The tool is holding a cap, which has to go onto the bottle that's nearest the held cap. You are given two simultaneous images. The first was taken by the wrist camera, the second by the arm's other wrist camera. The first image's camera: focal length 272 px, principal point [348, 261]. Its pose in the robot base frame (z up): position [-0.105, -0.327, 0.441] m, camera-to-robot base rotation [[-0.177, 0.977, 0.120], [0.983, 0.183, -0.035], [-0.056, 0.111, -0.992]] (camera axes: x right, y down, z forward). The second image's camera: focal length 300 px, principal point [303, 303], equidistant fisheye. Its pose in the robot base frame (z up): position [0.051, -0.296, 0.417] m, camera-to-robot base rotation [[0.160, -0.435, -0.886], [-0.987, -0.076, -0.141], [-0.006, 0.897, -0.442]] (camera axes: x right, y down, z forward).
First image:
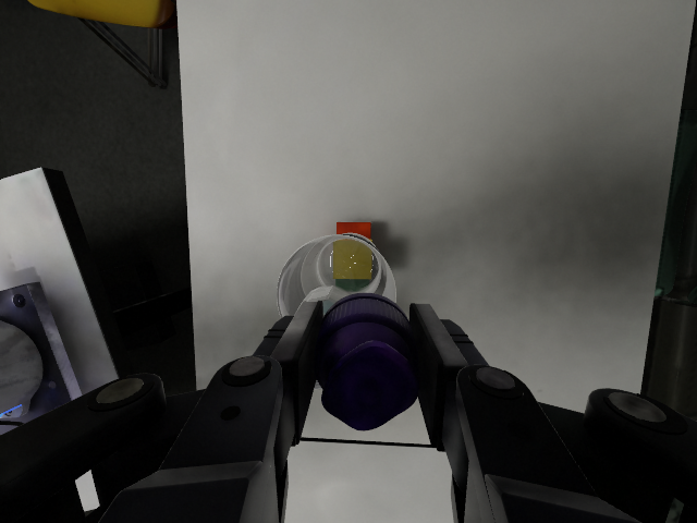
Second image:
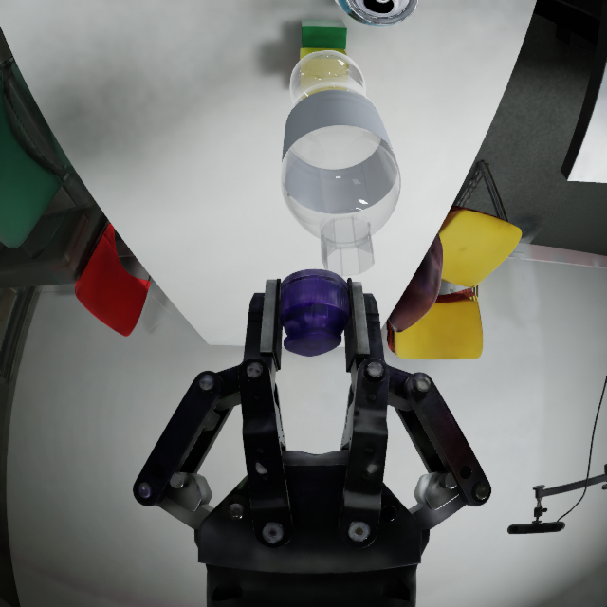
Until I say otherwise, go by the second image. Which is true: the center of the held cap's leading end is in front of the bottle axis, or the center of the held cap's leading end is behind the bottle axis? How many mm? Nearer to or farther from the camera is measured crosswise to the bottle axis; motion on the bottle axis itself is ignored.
1.0 mm behind

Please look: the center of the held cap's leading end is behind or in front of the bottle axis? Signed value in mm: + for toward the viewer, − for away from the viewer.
-1.0

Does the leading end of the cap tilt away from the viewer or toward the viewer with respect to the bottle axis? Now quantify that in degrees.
5.9° away
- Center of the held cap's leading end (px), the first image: [365, 336]
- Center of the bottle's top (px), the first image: [322, 328]
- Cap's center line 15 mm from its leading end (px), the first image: [365, 361]
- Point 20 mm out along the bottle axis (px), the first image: [313, 349]
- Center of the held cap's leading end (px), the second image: [313, 290]
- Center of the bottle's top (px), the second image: [348, 262]
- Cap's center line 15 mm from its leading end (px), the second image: [313, 318]
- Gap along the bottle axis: 14.0 mm
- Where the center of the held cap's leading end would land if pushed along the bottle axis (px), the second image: [313, 264]
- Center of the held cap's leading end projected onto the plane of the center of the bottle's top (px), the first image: [365, 323]

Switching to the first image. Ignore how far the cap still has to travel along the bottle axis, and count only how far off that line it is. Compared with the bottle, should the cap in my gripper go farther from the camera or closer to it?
It should go farther from the camera.

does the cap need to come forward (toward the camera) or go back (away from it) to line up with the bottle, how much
back, 5.9 mm
